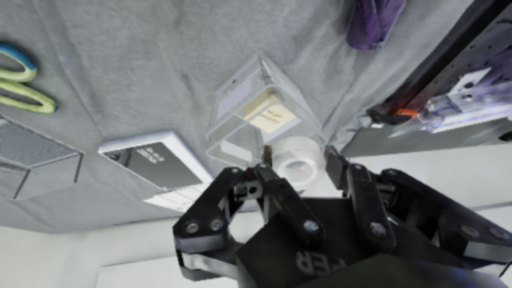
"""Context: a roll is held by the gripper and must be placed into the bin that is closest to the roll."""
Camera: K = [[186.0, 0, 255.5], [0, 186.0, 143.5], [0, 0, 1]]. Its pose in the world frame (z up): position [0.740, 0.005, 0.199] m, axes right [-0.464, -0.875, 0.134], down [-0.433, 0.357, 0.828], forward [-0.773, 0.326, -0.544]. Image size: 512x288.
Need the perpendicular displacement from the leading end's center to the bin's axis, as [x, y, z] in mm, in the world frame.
[4.8, 22.4, 0.0]
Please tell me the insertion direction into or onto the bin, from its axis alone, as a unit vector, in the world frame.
[0.00, 0.00, -1.00]
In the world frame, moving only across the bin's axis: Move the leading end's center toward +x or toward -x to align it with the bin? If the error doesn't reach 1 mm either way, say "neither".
+x
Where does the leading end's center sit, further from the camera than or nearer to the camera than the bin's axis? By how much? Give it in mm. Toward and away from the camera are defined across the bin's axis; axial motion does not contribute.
Nearer, 1 mm
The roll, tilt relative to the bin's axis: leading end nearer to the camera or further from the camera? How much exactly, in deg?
Further, 21°
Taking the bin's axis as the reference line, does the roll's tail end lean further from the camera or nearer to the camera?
Nearer
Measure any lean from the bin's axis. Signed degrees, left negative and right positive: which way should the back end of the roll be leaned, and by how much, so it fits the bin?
+3°
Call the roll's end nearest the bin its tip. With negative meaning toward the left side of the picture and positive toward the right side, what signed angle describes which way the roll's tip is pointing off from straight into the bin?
+3°
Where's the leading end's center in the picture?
(294, 158)
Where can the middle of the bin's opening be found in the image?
(268, 148)
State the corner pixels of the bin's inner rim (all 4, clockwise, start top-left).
(204, 154), (277, 101), (328, 142), (264, 174)
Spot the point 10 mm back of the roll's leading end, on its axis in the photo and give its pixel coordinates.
(295, 165)
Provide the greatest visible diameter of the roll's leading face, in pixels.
55 px
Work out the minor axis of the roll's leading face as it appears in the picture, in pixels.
40 px
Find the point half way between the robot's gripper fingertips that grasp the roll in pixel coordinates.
(296, 154)
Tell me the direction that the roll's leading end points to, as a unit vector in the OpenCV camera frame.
[0.01, -0.60, 0.80]
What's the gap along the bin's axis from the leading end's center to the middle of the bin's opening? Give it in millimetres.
19 mm
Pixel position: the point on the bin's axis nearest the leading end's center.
(272, 163)
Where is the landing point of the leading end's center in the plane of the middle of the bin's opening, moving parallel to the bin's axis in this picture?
(289, 142)
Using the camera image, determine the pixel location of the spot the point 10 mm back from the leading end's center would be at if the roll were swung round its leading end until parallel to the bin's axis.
(296, 167)
